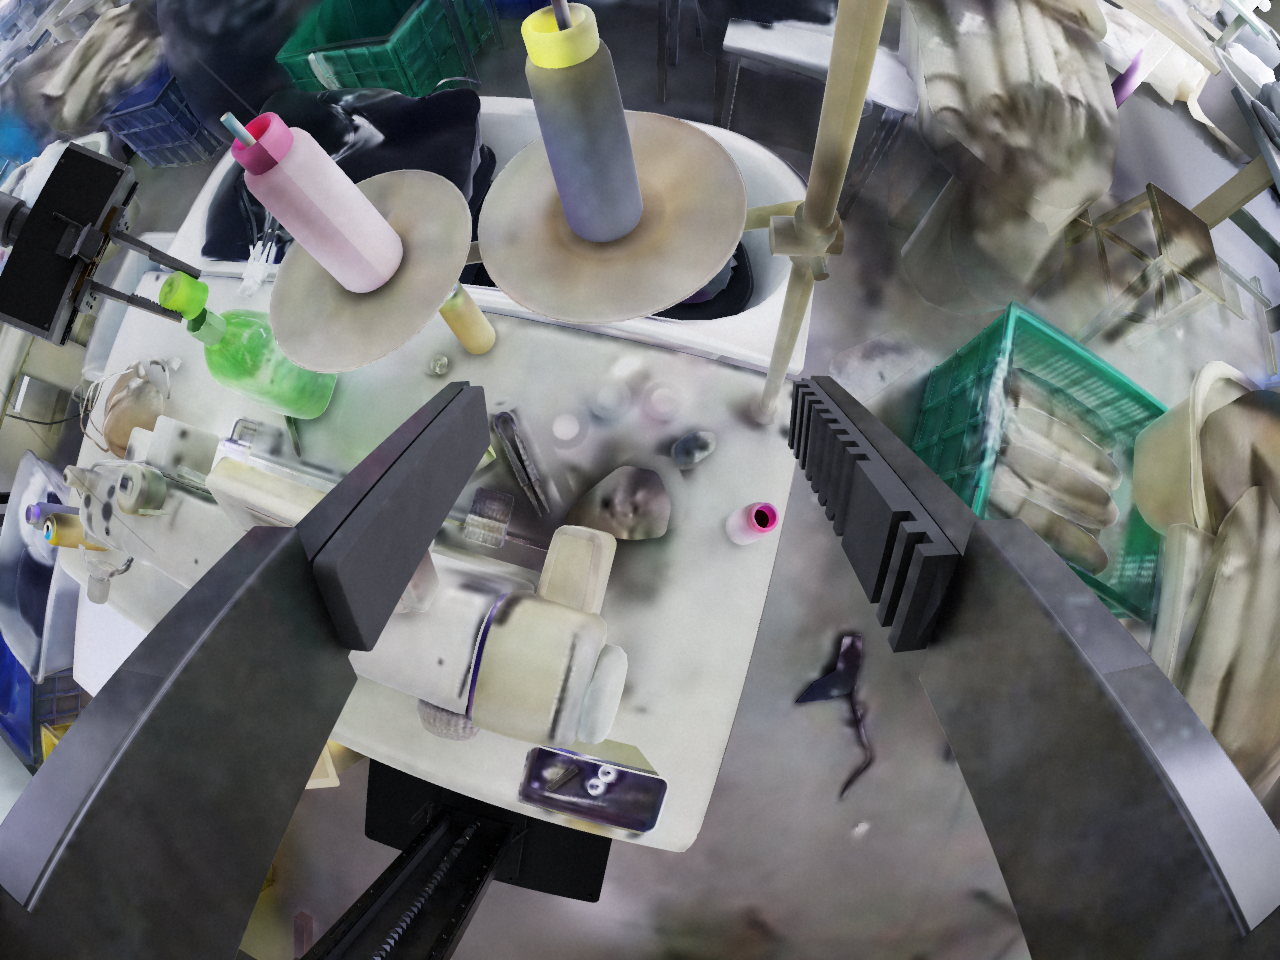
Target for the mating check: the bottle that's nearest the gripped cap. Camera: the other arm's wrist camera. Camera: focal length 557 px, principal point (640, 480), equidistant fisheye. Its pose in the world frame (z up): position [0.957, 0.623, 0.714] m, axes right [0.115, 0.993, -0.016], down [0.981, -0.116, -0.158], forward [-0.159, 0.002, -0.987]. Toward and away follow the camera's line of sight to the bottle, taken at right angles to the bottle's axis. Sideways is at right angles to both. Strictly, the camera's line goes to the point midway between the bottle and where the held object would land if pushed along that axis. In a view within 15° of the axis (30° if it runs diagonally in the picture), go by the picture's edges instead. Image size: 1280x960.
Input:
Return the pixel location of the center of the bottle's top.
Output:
(196, 319)
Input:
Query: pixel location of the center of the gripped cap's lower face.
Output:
(195, 301)
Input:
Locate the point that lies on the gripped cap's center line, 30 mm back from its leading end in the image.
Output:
(173, 287)
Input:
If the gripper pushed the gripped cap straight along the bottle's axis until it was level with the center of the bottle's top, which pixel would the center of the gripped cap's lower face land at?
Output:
(205, 307)
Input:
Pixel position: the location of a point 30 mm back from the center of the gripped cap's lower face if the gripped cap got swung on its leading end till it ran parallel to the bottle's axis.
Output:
(174, 287)
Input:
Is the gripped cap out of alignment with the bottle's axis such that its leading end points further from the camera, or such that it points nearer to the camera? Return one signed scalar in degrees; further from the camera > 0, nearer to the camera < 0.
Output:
-1
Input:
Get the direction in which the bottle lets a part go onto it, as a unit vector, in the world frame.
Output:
[0.00, 0.00, -1.00]
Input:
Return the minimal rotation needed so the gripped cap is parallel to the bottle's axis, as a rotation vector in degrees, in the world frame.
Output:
[-1, 0, 0]
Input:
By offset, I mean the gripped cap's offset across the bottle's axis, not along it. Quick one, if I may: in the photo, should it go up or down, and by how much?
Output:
Down, 13.3 mm
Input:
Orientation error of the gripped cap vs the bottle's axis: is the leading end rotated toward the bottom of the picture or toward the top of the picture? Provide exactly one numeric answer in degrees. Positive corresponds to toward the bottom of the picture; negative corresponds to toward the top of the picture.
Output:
-1
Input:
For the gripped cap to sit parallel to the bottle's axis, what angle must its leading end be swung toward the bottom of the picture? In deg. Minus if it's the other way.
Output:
1
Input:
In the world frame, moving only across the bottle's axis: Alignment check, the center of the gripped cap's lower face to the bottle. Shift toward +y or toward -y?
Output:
-y
